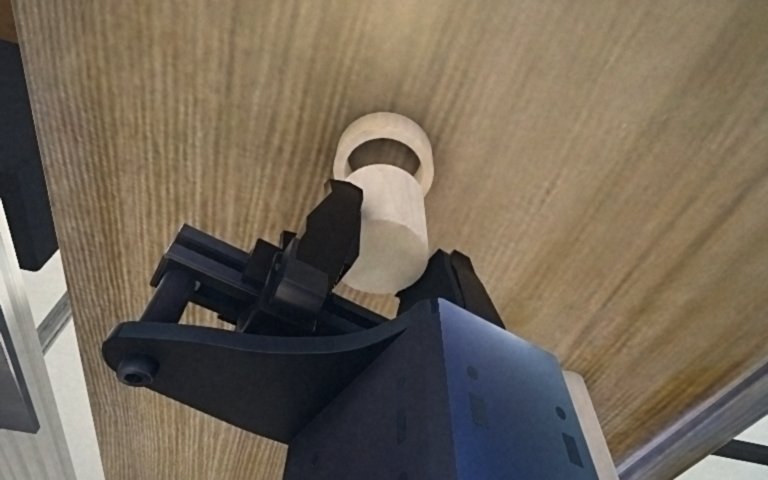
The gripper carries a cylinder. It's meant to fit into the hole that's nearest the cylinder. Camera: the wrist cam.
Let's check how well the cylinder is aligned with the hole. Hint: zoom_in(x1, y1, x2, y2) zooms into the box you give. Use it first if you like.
zoom_in(270, 50, 560, 340)
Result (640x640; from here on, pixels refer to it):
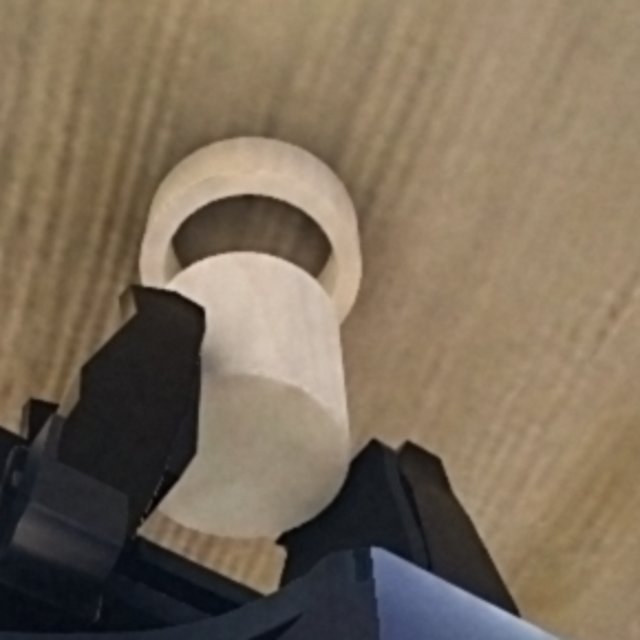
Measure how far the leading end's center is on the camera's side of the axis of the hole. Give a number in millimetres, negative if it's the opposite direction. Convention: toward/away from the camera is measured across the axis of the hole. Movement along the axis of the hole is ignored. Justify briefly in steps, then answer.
Leading end at (244, 335), hole at (250, 274)
Gap along the axis ≈ 33.6 mm
Pushed straight in, it lands at (250, 230)
Its miss has a component of 44.6 px toward the camera
Scale that way ≈ 4.86 px/mm
Offset = 44.6 / 4.86 = 9.2 mm
Answer: 9.2
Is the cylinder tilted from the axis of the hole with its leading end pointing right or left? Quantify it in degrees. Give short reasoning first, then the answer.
Leading end at (244, 335)
30 mm back along its center line: (239, 460)
If it were straight, that would be at (236, 463)
The difference has a component of 2.9 px right
At about 7.67 px/mm, that's 2.9 / 7.67 = 0.4 mm
Its rear end leans asin(0.4 / 30) = 1° that way, so its leading end points left
Answer: 1° left
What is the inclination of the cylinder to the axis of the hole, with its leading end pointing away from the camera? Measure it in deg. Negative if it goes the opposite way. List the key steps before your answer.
If it were straight, the cylinder would be seen about 34° from end-on
It's seen about 33° from end-on
Its rear end leans 34 - 33 = 1° toward the camera, so its leading end points away from the camera
Answer: 1
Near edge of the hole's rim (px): (254, 195)
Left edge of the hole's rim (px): (163, 269)
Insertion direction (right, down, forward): [0.03, -0.62, 0.78]
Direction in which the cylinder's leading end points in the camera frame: [0.01, -0.61, 0.79]
